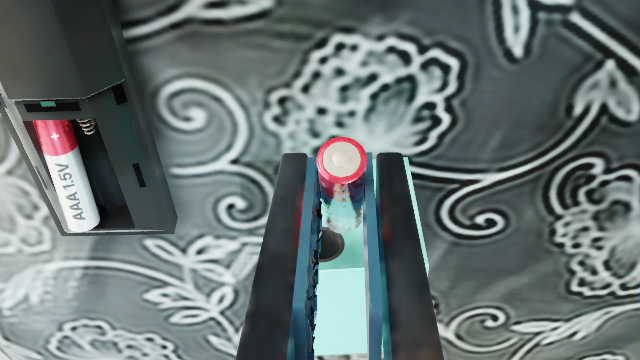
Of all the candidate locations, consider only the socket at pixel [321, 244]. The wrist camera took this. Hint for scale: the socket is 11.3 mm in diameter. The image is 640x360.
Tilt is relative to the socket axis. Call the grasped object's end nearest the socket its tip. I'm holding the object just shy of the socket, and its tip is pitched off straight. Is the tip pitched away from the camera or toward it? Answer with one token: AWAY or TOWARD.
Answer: AWAY
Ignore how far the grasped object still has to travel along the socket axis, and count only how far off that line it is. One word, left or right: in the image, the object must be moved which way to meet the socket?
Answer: left
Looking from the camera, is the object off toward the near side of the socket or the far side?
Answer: Near side
